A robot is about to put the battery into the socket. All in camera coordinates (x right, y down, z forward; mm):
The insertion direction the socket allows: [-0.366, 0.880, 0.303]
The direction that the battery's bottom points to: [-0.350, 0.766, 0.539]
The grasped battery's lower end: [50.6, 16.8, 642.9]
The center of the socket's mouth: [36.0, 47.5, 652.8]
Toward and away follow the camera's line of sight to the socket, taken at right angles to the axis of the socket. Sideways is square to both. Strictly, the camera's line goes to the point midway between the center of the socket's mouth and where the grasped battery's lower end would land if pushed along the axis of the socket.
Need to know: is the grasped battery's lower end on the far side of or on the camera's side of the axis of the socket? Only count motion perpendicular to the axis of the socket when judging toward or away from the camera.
far side
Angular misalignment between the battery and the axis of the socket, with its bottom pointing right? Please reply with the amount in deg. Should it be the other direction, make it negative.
-2.9
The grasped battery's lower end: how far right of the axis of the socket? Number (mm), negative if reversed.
1.7
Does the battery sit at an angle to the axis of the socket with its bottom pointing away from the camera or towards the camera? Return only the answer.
away
